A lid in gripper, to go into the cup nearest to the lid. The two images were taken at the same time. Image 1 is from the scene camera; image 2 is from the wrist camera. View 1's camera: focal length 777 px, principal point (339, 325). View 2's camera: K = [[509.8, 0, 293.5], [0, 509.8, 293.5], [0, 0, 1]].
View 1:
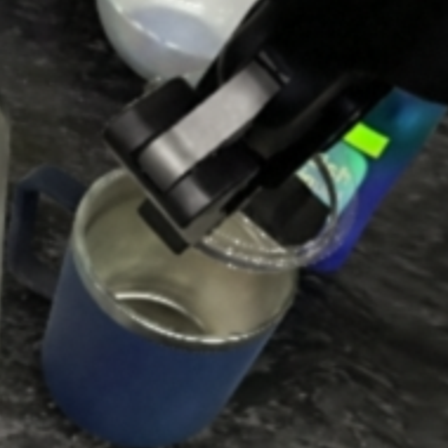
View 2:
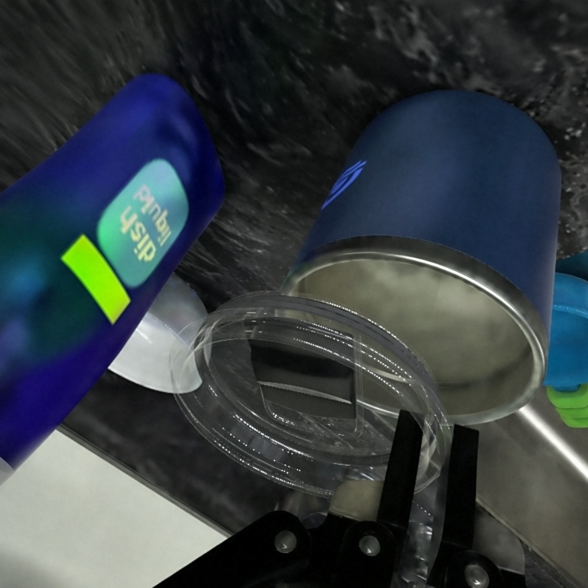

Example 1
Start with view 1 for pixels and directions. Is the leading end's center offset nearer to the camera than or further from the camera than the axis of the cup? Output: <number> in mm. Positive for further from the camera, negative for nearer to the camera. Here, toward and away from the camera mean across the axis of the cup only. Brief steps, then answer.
View 1: leading end at (239, 186), cup at (193, 244)
View 2: leading end at (314, 380), cup at (397, 353)
Let g be the gap along the axis, d the offset away from view 1's camera, and s the offset to the right in view 1
s ≈ 6.7 mm
In view 1 it looks 28.4 mm out along the axis: 0.67 g + 0.75 d - 0.01 s = 28.4
In view 2 it looks -22.9 mm across the axis (right is positive): -0.91 d - 0.42 s = -22.9
Solving: g = 17.8 mm, d = 22.1 mm
Final answer: 22.1
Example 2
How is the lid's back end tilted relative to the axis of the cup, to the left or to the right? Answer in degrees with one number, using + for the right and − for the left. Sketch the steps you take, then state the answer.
Leading end at (239, 186)
10 mm back along its center line: (249, 171)
If it were straight, that would be at (248, 169)
The difference has a component of 1.6 px to the right
At about 2.64 px/mm, that's 1.6 / 2.64 = 0.6 mm
Its back end leans asin(0.6 / 10) = 3° that way, so its leading end points to the left
Final answer: 3
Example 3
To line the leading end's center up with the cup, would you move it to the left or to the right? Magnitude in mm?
left, 6.7 mm
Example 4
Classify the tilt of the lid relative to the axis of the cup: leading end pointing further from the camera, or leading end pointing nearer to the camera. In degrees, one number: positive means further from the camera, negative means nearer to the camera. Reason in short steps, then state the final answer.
If it were straight, the lid would be seen about 47° from end-on
It's seen about 44° from end-on
Its back end leans 47 - 44 = 3° nearer to the camera, so its leading end points further from the camera
Final answer: 3
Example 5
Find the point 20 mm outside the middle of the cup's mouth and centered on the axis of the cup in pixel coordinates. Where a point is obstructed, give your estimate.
(208, 211)
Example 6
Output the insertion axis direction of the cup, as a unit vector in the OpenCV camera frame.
[-0.41, 0.53, 0.74]
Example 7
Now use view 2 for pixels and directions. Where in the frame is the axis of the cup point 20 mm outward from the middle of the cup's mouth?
(382, 403)
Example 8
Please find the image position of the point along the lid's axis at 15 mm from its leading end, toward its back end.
(300, 418)
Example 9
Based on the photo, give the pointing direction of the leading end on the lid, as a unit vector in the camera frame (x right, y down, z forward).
[0.33, -0.67, 0.67]
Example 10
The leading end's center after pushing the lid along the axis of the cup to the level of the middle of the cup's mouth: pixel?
(332, 338)
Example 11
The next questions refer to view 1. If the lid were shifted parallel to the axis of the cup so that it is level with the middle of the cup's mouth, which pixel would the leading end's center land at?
(226, 215)
